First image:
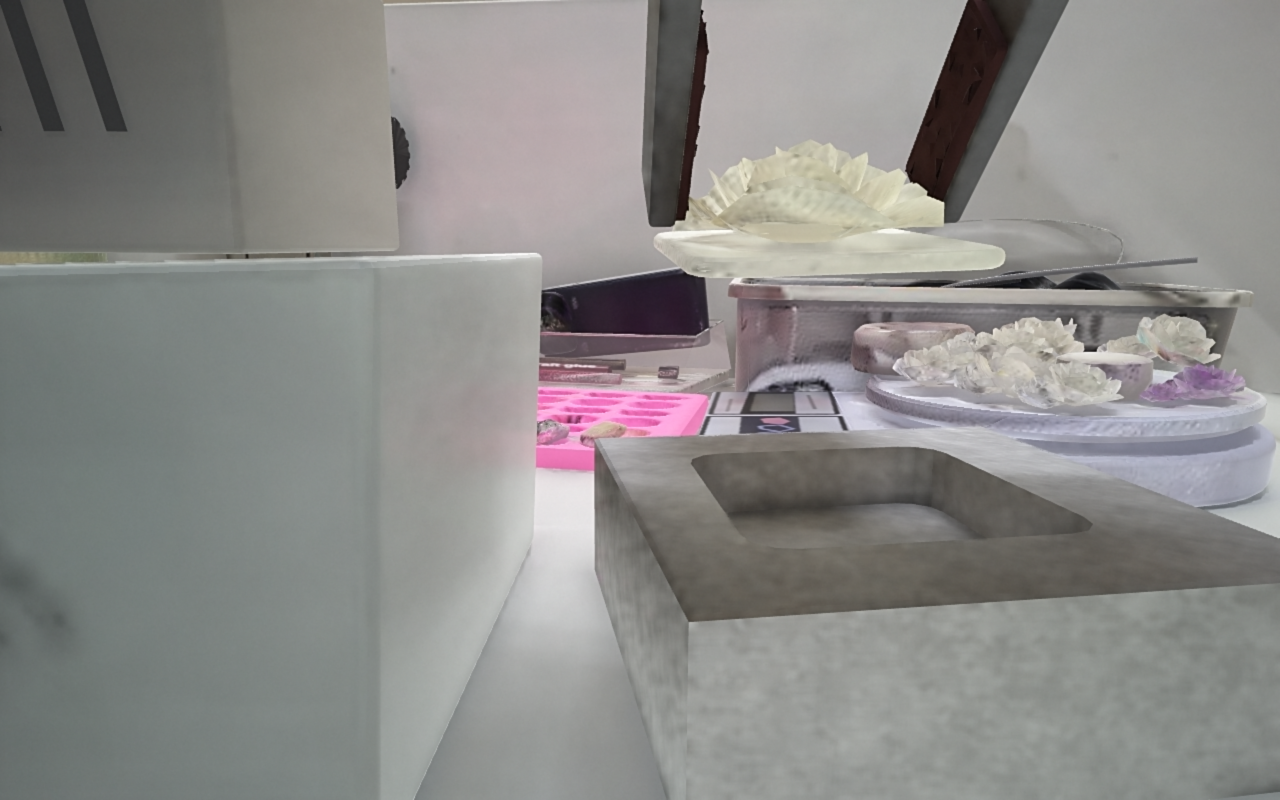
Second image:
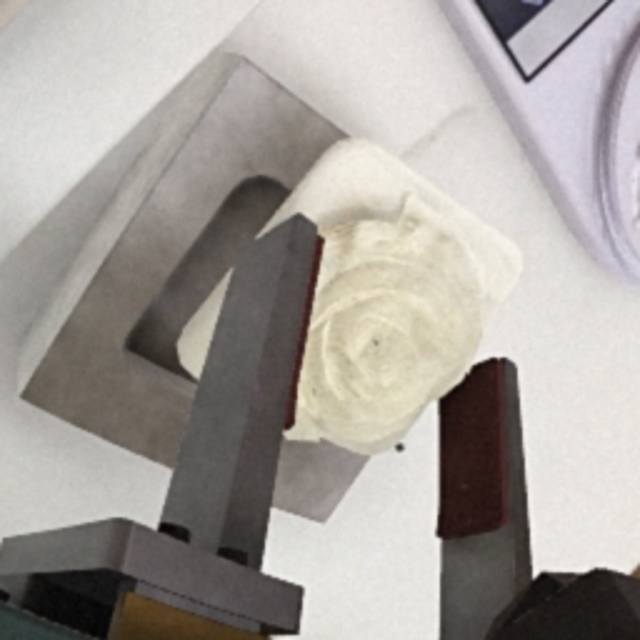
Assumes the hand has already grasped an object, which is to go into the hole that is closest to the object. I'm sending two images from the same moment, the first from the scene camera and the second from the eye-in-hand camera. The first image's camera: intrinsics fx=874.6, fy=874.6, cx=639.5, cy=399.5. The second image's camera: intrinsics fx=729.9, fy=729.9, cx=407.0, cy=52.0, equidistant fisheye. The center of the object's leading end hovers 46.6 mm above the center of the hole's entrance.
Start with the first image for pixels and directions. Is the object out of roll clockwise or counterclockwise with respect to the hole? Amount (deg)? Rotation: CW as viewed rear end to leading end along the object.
Clockwise, 1 deg
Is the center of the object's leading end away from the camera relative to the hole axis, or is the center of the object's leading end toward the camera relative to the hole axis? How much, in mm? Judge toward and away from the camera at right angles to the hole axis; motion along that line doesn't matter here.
Away, 14 mm
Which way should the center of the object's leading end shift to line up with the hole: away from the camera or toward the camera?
Toward
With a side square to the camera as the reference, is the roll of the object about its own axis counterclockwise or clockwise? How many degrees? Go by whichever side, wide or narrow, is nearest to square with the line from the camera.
Counterclockwise, 19 deg
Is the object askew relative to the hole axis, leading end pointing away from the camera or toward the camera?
Away
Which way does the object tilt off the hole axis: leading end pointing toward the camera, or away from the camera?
Away
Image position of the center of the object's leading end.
(803, 256)
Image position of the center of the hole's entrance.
(860, 487)
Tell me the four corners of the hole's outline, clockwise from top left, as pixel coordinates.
(672, 454), (929, 445), (1116, 531), (754, 551)
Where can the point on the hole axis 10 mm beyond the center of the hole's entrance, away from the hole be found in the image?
(863, 439)
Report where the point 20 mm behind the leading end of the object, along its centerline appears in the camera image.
(807, 160)
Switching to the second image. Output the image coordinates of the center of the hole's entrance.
(272, 314)
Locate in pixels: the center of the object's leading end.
(359, 305)
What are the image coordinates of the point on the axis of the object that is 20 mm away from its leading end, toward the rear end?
(397, 343)
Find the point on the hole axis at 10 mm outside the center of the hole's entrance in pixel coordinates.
(284, 326)
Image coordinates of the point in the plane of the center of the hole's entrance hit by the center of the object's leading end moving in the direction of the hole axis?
(286, 248)
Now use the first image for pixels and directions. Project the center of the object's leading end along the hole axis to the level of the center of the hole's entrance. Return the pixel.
(795, 466)
